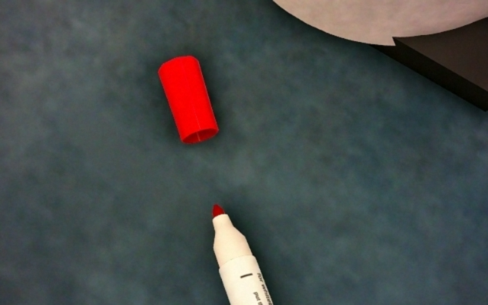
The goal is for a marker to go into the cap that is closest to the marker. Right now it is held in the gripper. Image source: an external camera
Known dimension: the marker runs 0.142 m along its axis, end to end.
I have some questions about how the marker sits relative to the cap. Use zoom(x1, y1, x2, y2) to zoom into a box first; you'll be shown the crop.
zoom(80, 60, 320, 300)
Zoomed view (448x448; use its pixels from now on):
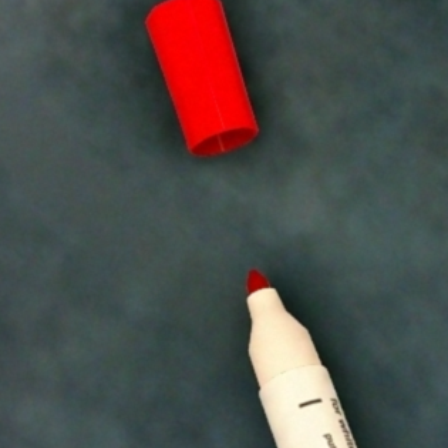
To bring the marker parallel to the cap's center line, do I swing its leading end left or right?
right
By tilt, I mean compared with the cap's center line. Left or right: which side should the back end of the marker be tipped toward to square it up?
Left
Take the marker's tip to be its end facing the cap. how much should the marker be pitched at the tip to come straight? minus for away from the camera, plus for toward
+14°
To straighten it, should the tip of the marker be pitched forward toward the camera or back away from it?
The tip should be pitched forward toward the camera.
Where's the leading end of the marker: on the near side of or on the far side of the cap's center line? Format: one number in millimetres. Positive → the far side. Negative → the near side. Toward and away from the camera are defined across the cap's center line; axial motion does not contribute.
-0.2
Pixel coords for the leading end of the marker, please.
(252, 271)
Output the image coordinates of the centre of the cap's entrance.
(224, 141)
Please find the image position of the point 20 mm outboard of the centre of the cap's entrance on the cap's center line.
(251, 228)
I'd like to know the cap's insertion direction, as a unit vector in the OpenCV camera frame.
[-0.30, -0.92, 0.26]
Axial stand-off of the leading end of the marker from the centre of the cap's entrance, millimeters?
28.8 mm
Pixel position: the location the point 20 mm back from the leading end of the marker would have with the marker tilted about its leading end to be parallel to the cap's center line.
(281, 362)
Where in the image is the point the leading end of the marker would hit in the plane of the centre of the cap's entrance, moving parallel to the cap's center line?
(212, 145)
